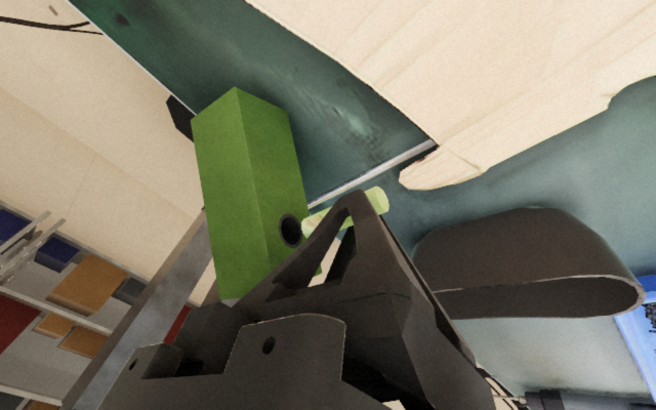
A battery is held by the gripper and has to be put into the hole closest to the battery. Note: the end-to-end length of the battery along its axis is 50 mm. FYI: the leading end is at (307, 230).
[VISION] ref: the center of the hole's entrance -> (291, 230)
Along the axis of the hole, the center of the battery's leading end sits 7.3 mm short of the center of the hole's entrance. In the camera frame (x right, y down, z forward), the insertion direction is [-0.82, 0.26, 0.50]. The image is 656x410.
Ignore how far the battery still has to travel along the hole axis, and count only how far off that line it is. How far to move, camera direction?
6.0 mm toward the camera.
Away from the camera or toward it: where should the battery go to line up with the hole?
Toward it
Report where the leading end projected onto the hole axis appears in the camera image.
(300, 228)
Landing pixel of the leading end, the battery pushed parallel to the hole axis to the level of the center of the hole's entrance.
(298, 232)
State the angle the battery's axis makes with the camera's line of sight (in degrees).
55
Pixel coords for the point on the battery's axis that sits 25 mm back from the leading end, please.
(342, 215)
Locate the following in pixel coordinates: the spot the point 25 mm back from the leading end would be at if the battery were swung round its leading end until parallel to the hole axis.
(343, 220)
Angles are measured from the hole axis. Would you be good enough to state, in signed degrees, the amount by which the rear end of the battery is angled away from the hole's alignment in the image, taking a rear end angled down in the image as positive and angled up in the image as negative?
-6°
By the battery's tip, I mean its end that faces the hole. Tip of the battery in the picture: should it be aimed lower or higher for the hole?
higher
